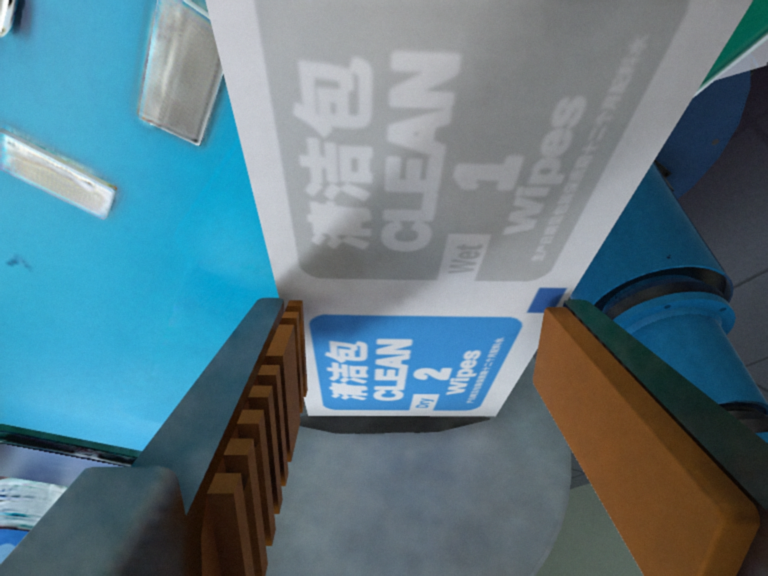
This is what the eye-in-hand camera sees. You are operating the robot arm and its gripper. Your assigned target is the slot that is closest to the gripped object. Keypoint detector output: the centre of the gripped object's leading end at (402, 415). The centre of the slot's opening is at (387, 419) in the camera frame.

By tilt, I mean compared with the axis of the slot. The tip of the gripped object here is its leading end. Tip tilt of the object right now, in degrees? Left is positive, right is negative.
+3.0°
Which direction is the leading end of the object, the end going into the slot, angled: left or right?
left
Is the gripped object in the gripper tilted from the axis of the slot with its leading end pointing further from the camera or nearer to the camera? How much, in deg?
2.6° further
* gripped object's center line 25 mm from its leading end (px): (411, 366)
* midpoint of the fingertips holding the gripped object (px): (422, 344)
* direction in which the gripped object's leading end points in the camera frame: [-0.04, 0.61, 0.79]
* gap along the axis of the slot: 2 mm
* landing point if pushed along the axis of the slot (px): (402, 419)
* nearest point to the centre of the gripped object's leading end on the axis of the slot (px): (387, 415)
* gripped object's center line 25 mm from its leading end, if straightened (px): (405, 360)
